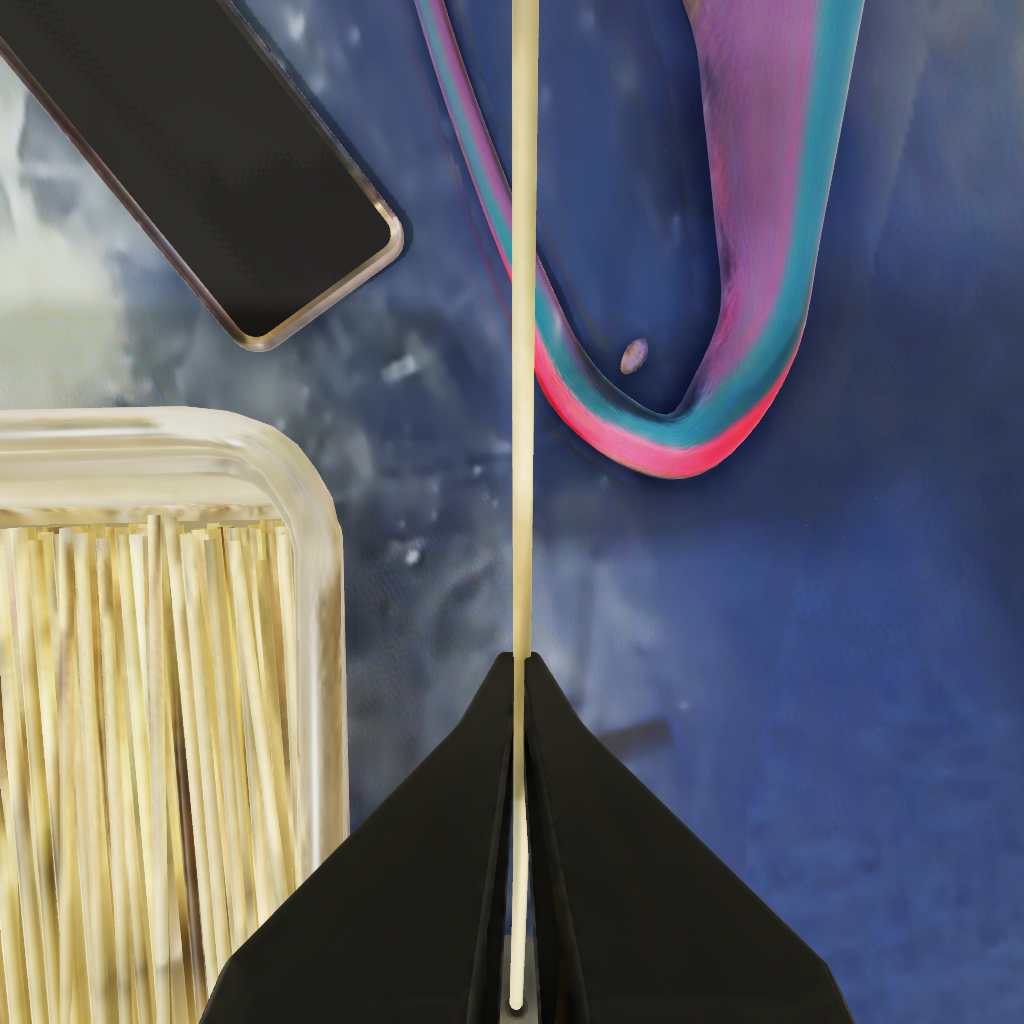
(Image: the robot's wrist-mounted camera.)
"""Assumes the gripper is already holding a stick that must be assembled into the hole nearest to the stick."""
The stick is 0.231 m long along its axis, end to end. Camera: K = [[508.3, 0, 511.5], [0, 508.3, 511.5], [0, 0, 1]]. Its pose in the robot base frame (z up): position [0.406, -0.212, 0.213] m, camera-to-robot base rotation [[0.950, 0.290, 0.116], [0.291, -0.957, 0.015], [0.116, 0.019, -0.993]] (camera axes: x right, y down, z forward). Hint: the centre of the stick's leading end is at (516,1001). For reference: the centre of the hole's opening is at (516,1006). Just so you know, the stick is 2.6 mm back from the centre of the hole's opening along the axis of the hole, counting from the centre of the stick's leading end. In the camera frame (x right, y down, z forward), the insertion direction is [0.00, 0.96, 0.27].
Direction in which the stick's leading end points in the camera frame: [0.00, 0.94, 0.34]
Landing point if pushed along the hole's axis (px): (516,1008)
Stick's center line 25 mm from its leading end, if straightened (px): (516,937)
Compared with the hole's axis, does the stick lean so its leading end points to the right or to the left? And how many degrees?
0 degrees
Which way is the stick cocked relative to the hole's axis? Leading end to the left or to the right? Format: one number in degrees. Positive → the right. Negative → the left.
0
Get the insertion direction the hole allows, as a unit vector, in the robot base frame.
[0.31, -0.92, -0.25]
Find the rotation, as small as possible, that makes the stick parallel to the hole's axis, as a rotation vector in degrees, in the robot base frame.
[-4, -1, 0]
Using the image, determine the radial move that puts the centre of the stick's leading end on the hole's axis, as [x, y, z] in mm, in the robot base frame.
[0.1, 0.1, -0.3]
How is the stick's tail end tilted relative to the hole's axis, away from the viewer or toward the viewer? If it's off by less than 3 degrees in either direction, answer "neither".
Toward
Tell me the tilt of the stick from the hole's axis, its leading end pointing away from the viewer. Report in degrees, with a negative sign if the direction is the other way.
+4
